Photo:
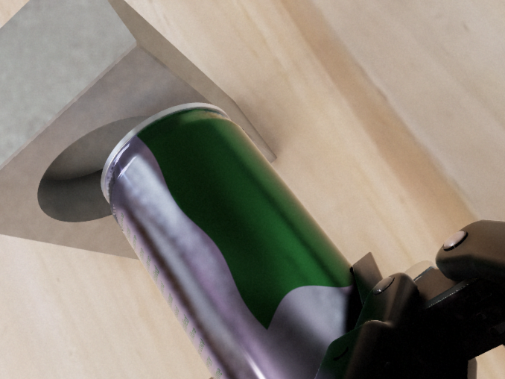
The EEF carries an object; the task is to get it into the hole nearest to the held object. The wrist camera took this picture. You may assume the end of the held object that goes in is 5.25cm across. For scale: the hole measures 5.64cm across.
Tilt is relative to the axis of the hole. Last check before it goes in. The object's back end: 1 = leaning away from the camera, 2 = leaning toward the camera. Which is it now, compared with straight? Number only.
2
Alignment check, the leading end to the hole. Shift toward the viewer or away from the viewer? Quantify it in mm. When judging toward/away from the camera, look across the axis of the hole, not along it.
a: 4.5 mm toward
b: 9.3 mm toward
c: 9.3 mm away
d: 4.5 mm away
c
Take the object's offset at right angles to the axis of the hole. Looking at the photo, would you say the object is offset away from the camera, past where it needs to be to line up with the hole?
No
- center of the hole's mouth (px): (114, 172)
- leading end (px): (169, 159)
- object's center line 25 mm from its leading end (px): (206, 211)
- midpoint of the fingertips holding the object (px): (308, 338)
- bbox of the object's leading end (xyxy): [100, 102, 231, 209]
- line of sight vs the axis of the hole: 58°
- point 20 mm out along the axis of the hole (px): (141, 214)
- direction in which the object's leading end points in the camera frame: [-0.56, -0.72, 0.40]
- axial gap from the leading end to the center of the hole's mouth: 12.6 mm
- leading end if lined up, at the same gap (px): (131, 198)
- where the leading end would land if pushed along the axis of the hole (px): (152, 133)
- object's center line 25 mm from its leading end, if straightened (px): (206, 214)
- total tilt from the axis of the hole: 4°
